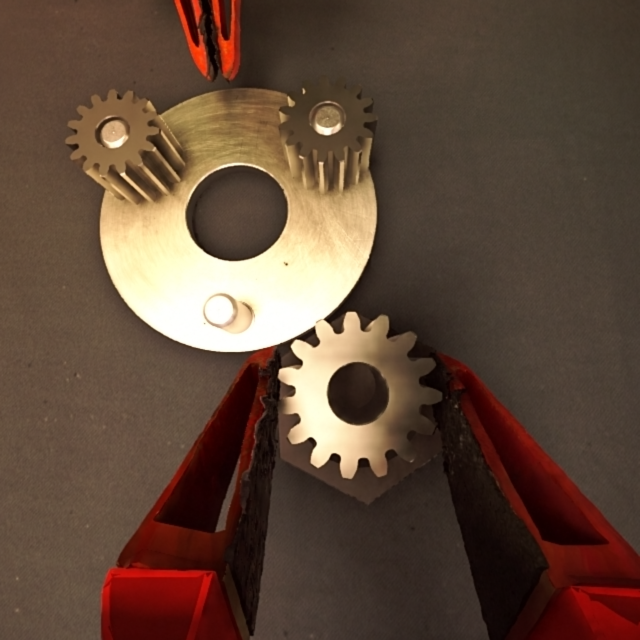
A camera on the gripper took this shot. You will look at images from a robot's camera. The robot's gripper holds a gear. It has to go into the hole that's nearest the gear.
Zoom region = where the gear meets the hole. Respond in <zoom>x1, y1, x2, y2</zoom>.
<zoom>190, 230, 460, 500</zoom>
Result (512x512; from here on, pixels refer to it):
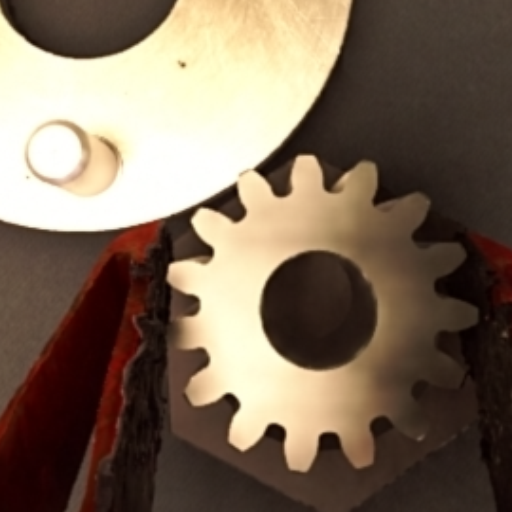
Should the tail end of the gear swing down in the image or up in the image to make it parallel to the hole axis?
Up
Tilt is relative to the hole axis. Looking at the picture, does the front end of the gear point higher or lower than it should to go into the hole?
higher
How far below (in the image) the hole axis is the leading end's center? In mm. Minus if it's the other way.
-6.9
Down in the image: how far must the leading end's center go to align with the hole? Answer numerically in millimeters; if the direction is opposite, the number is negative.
6.9
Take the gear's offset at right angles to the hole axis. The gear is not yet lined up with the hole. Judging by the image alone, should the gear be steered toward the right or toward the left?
Toward the right
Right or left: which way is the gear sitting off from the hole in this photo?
left
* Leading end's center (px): (307, 293)
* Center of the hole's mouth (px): (320, 328)
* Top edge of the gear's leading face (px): (305, 171)
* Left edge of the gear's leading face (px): (184, 293)
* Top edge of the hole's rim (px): (318, 211)
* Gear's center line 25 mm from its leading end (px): (317, 309)
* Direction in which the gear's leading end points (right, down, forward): [0.04, 0.10, 0.99]
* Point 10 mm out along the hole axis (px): (324, 333)
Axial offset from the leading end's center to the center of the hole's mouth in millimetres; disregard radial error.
Can't tell exactly from nearly end-on: about 5 to 19 mm. A look from the side would settle it.
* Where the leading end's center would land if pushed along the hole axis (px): (303, 291)
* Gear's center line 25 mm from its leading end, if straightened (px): (317, 300)
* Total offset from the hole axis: 7.5 mm
